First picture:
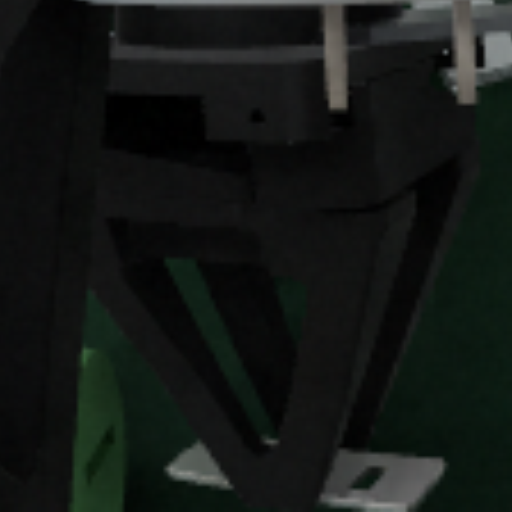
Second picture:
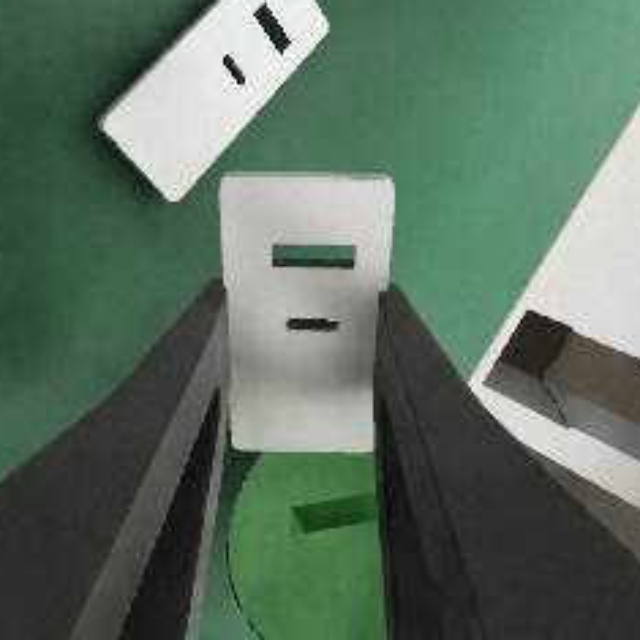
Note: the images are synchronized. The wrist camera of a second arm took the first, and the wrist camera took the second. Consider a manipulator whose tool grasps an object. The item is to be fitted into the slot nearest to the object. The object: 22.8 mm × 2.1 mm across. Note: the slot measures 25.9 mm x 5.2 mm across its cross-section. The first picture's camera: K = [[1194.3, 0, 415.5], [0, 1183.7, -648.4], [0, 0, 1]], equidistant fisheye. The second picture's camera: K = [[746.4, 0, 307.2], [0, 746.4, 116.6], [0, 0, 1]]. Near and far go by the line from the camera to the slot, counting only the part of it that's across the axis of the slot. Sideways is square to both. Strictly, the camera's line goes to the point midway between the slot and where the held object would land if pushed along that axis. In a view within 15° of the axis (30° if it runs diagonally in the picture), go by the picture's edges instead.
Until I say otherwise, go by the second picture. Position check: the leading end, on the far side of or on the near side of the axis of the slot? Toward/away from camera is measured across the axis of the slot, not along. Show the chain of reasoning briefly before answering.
The second picture: leading end at [303, 446], slot at [362, 508]
The first picture: leading end at [190, 452], slot at [99, 454]
Let g be the gap along the axis, d the offset away from the second picture's camera, and s the offset to the right in the second picture
s ≈ -4.1 mm
In the second picture it looks 12.0 mm out along the axis: 0.59 g + 0.81 d + 0.02 s = 12.0
In the first picture it looks 18.4 mm out along the axis: 0.97 g + 0.17 d - 0.15 s = 18.4
Solving: g = 18.0 mm, d = 1.8 mm
Answer: Far side
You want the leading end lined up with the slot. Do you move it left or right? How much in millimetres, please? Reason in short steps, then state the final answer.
Leading end at [303, 446], slot at [362, 508]
Gap along the axis ≈ 17.9 mm
Pushed straight in, it lands at [336, 512]
Its miss has a component of 24.6 px left
Scale that way ≈ 5.97 px/mm
Offset = 24.6 / 5.97 = 4.1 mm
Answer: Right, 4.1 mm
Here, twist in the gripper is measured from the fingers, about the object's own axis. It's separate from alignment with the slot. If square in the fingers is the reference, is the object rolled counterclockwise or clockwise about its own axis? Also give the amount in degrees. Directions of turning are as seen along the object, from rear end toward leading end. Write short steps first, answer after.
Across its leading end, its midline runs from [233, 444] to [373, 447]
Square in the fingers, that would run from [233, 443] to [373, 448]
So it's rolled about 1° counterclockwise
Answer: Counterclockwise, 1°
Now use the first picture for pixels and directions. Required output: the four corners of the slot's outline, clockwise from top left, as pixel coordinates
[111, 423], [113, 442], [87, 488], [84, 467]
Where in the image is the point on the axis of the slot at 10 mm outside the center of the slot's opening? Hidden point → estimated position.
[148, 457]
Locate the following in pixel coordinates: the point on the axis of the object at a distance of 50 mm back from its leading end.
[426, 486]
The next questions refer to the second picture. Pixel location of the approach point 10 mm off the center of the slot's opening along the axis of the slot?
[344, 472]
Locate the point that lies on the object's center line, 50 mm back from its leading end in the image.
[307, 181]
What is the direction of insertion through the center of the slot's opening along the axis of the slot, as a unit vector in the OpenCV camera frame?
[0.32, 0.83, 0.46]
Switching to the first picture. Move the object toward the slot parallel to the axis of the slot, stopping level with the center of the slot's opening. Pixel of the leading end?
[104, 447]
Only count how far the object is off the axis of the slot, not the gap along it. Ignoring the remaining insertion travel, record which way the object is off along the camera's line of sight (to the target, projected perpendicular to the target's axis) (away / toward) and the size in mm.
Away, 4.2 mm
